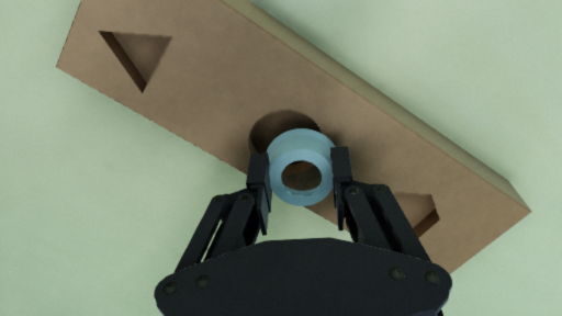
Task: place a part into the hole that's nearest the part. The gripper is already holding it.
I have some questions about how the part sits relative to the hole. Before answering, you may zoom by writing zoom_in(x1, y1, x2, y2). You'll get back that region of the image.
zoom_in(240, 70, 400, 230)
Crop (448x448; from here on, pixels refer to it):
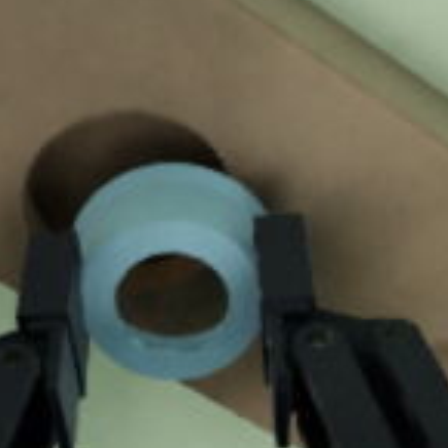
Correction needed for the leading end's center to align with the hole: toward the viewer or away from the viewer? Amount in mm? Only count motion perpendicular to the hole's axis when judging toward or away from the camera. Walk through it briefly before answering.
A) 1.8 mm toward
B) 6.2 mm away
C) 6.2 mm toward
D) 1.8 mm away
Leading end at x=173, y=259, hole at x=127, y=206
Gap along the axis ≈ 6.9 mm
Pushed straight in, it lands at x=173, y=238
Its miss has a component of 30.4 px away from the viewer
Scale that way ≈ 4.93 px/mm
Offset = 30.4 / 4.93 = 6.2 mm
Answer: C
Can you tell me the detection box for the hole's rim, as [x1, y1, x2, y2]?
[22, 110, 233, 294]
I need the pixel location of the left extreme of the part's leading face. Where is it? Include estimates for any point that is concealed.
x=68, y=255
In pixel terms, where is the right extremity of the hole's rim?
x=233, y=209
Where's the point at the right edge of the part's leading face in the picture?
x=278, y=262
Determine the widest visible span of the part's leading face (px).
210
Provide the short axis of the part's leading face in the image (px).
185
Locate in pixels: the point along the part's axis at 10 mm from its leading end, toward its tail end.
x=172, y=286
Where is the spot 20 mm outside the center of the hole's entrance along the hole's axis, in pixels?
x=123, y=268
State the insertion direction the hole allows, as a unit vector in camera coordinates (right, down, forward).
[0.04, -0.52, 0.85]
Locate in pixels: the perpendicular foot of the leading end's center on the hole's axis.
x=126, y=226
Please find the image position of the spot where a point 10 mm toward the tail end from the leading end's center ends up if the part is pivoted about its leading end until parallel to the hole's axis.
x=173, y=291
